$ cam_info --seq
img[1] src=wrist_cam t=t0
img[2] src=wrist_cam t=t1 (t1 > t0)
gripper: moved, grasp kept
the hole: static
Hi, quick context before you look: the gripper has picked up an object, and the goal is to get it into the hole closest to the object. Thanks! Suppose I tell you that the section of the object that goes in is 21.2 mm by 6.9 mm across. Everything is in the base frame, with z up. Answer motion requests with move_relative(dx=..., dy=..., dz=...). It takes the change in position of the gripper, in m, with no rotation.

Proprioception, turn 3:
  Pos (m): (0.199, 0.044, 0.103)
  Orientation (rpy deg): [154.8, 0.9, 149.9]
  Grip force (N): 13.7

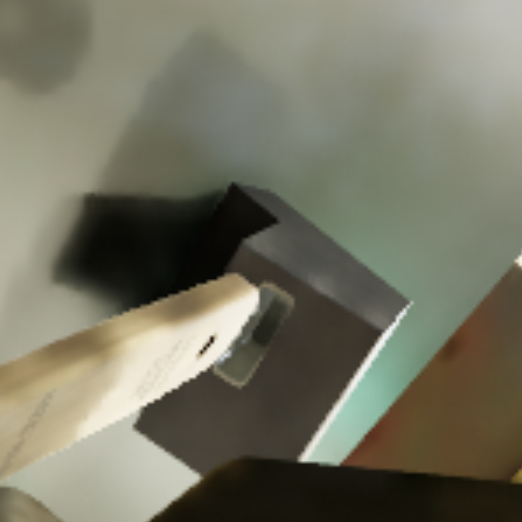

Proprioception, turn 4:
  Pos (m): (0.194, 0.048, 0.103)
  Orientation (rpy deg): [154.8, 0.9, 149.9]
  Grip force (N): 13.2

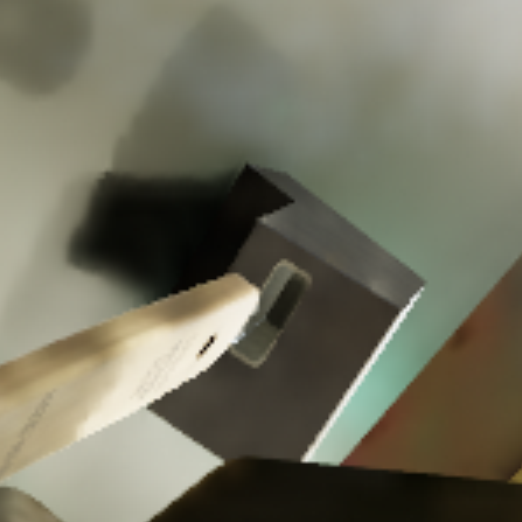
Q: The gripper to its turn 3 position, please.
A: move_relative(dx=0.005, dy=-0.004, dz=0.000)
